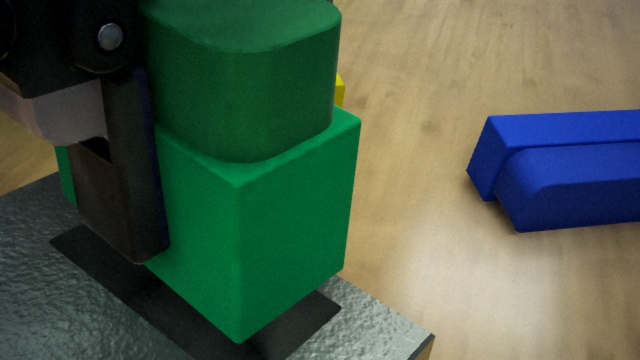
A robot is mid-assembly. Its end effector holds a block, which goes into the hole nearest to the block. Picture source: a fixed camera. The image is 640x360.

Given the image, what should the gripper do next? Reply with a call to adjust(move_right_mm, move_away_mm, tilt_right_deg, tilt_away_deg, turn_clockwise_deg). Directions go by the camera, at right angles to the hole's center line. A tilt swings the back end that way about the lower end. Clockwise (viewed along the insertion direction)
adjust(-1.5, -4.4, 2, 1, -4)
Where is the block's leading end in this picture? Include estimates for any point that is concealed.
(197, 229)
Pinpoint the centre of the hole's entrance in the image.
(191, 273)
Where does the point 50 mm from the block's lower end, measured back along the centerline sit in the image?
(186, 24)
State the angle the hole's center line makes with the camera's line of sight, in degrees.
47°
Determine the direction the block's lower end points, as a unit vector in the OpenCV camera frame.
[-0.07, 0.81, 0.59]
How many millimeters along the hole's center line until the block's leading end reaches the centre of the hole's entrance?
9.6 mm
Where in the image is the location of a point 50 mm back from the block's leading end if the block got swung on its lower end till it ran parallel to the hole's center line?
(196, 22)
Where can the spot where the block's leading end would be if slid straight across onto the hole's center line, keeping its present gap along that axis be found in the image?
(190, 242)
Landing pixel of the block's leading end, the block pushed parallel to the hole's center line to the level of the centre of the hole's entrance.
(197, 260)
